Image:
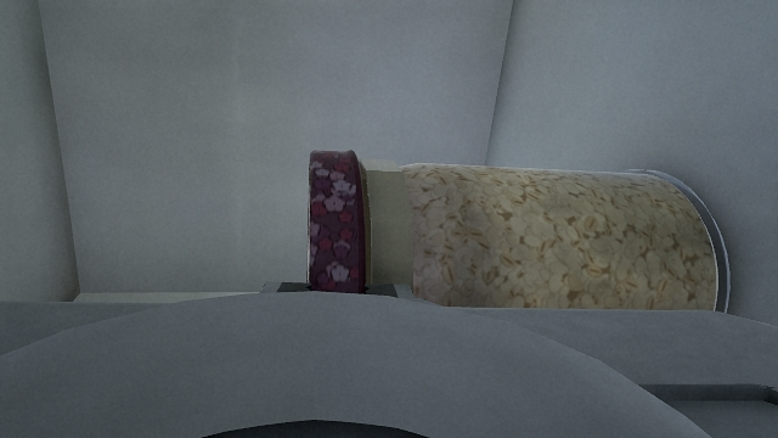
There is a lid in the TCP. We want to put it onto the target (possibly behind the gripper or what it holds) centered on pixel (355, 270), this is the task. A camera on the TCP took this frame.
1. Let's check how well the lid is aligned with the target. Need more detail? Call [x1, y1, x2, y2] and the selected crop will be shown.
[150, 40, 540, 430]
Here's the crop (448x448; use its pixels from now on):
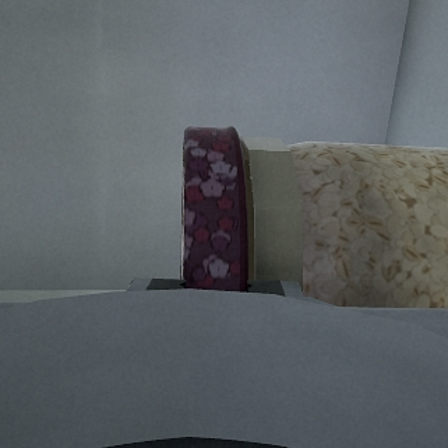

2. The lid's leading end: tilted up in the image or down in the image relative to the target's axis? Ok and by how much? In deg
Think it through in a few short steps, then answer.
Leading end at (231, 266)
10 mm back along its center line: (204, 266)
If it were straight, that would be at (204, 266)
The difference has a component of 0.4 px down in the image
At about 2.73 px/mm, that's 0.4 / 2.73 = 0.1 mm
Its rear end leans asin(0.1 / 10) = 1° that way, so its leading end points up in the image
=> 1 degree up

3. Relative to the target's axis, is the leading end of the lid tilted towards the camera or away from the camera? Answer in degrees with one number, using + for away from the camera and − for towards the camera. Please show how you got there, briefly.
If it were straight, the lid would be seen about 84° from end-on
It's seen about 84° from end-on
Its rear end leans 84 - 84 = 0°
=> 0

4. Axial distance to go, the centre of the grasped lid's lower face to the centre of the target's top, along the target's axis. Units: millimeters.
1.7 mm

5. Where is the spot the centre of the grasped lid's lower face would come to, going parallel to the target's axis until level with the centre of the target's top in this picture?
(235, 266)
